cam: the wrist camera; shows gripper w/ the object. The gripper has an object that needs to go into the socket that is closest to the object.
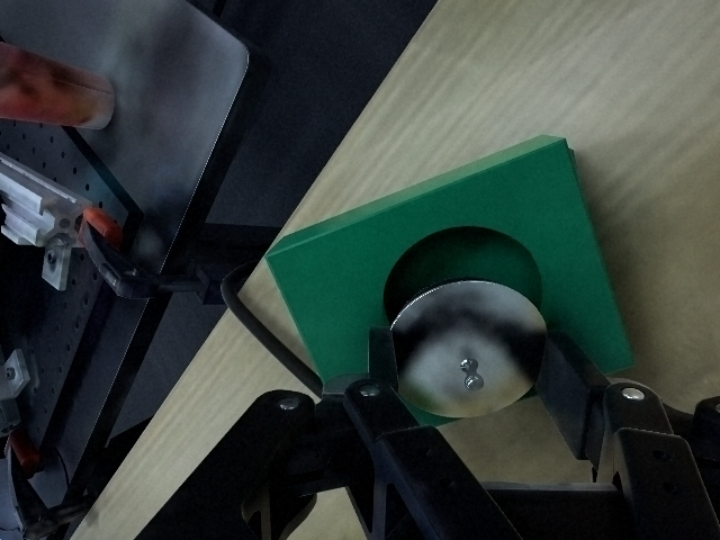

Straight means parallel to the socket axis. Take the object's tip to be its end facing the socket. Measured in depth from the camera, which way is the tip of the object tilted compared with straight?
Toward the camera
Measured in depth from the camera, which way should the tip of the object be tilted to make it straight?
Away from the camera
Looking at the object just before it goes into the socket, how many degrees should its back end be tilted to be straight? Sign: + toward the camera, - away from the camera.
+10.9°
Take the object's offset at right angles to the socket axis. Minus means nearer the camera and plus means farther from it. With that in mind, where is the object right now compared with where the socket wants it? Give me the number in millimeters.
+8.5 mm
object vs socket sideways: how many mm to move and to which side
3.6 mm, right
